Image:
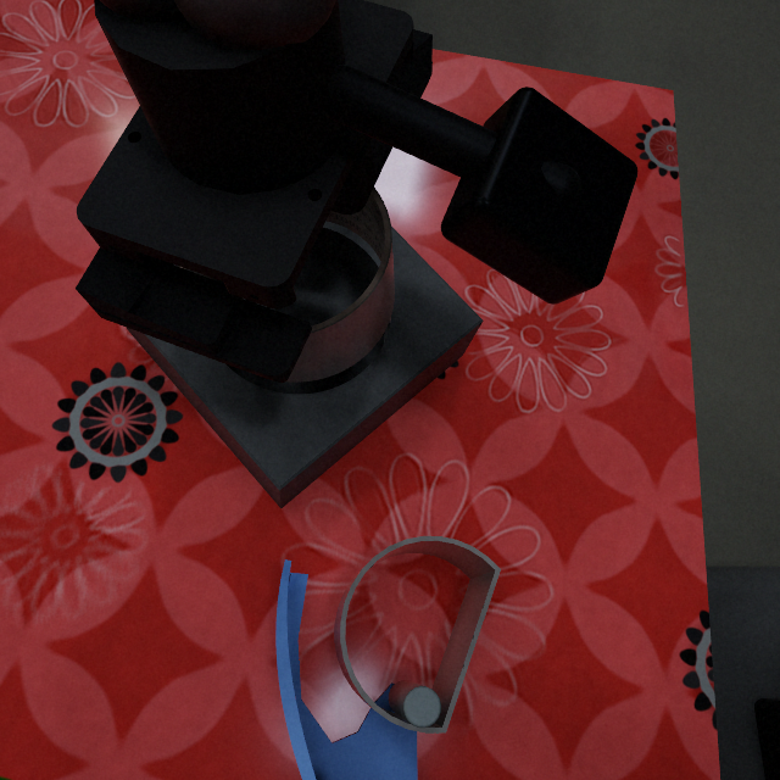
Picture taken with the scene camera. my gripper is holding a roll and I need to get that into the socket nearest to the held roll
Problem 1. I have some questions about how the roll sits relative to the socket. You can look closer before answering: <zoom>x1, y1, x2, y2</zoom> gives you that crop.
<zoom>120, 170, 460, 510</zoom>
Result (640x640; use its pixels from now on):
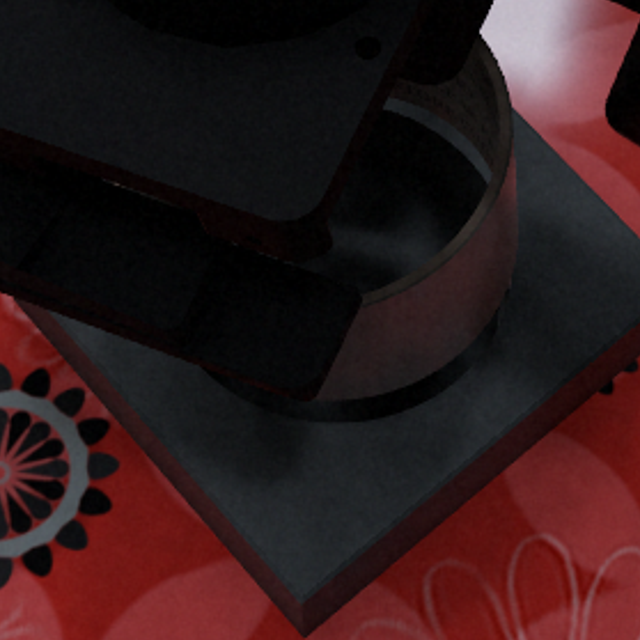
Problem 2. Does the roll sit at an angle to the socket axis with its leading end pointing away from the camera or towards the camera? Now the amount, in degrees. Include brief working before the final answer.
Leading end at (341, 235)
10 mm back along its center line: (334, 214)
If it were straight, that would be at (341, 215)
The difference has a component of 0.9 px away from the camera
At about 3.97 px/mm, that's 0.9 / 3.97 = 0.2 mm
Its top leans asin(0.2 / 10) = 1° that way, so its leading end points towards the camera
Answer: 1 deg towards
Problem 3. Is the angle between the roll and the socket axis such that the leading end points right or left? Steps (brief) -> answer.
Leading end at (341, 235)
10 mm back along its center line: (334, 214)
If it were straight, that would be at (341, 215)
The difference has a component of 6.8 px left
At about 4.45 px/mm, that's 6.8 / 4.45 = 1.5 mm
Its top leans asin(1.5 / 10) = 9° that way, so its leading end points right
Answer: right
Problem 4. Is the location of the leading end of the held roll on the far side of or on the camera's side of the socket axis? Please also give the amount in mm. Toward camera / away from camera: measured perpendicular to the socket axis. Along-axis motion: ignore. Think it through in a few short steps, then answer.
Leading end at (341, 235), socket at (336, 255)
Gap along the axis ≈ 8.8 mm
Pushed straight in, it lands at (340, 251)
Its miss has a component of 4.4 px away from the camera
Scale that way ≈ 3.8 px/mm
Offset = 4.4 / 3.8 = 1.2 mm
Answer: 1.2 mm to the far side
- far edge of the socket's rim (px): (339, 101)
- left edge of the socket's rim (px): (155, 249)
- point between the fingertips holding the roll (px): (345, 212)
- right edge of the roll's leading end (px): (518, 228)
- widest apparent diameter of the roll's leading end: 355 px
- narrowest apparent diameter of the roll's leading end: 312 px
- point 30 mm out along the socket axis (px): (337, 196)
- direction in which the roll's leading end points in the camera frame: [0.03, 0.34, 0.94]
